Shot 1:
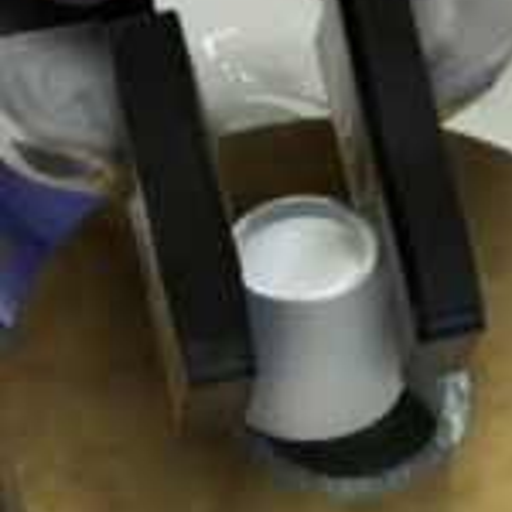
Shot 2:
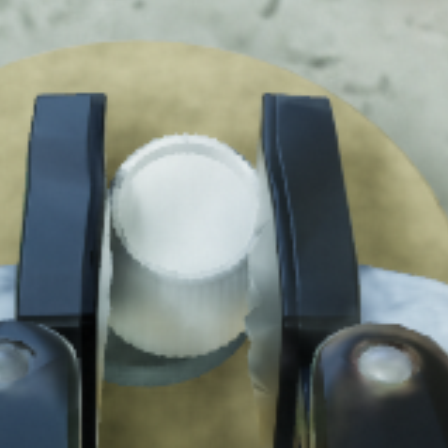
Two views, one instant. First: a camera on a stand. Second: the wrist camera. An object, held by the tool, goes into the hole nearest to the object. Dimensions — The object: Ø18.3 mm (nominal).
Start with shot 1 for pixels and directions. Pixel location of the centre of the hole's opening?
(347, 394)
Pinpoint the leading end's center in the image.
(313, 378)
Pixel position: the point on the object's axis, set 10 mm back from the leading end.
(308, 306)
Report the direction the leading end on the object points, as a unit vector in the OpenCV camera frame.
[-0.03, 0.71, 0.70]
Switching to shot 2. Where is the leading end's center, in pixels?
(178, 275)
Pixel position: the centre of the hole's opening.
(146, 287)
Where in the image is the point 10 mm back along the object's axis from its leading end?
(182, 241)
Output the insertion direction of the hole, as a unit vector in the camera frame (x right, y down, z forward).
[-0.07, 0.65, 0.76]
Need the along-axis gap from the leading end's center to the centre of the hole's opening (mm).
3
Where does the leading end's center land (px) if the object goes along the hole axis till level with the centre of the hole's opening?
(177, 292)
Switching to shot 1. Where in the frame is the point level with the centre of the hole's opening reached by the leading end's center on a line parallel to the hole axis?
(314, 395)
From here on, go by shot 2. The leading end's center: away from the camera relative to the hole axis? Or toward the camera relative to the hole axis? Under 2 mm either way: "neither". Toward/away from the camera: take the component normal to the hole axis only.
neither
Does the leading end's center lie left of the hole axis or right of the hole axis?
Right
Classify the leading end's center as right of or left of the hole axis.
Right
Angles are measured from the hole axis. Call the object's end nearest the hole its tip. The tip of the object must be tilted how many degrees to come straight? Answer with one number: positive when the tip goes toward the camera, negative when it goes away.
+14°
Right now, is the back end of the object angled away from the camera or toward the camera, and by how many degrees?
Toward the camera, 14 degrees
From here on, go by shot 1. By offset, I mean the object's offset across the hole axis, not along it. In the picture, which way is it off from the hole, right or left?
left
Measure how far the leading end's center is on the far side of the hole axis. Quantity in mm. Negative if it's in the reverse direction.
0
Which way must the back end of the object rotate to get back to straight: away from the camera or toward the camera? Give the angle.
Toward the camera, 13°
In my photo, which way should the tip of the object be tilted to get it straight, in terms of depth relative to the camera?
Away from the camera
